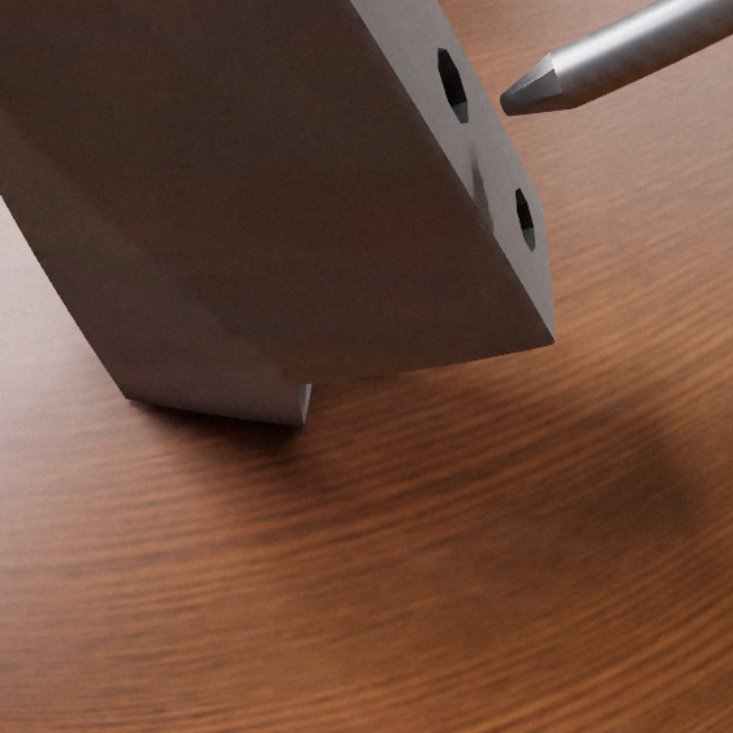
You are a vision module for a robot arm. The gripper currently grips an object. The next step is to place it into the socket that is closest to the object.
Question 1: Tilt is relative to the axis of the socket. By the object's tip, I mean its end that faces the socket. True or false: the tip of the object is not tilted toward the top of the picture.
True
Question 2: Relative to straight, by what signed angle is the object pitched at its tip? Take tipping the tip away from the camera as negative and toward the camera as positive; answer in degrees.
-4°
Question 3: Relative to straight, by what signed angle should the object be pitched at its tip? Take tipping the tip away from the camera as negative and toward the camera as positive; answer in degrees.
+4°
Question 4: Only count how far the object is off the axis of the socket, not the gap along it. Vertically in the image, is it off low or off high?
Low
